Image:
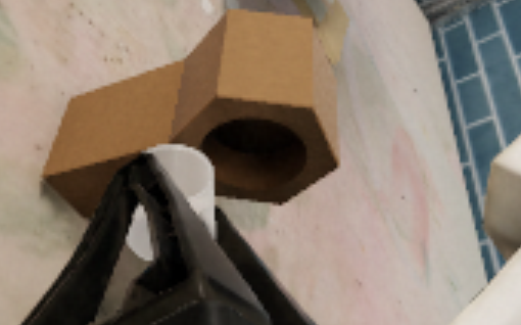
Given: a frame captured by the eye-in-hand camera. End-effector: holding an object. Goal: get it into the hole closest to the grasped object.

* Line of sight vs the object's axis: 45.3°
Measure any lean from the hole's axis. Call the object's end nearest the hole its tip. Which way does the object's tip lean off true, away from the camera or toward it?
Away
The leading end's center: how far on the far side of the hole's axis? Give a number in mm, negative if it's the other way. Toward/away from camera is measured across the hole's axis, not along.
10.9
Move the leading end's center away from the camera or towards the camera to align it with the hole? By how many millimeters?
Towards, 10.9 mm
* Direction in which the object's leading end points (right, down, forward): [0.02, -0.72, 0.70]
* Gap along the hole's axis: 2.2 mm
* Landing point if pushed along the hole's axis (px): (173,169)
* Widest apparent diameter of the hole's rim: 107 px
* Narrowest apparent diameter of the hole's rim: 71 px
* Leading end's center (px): (172,174)
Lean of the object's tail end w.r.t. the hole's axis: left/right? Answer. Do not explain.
Right
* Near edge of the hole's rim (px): (260,118)
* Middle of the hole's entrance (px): (252,156)
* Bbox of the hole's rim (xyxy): [199, 118, 307, 189]
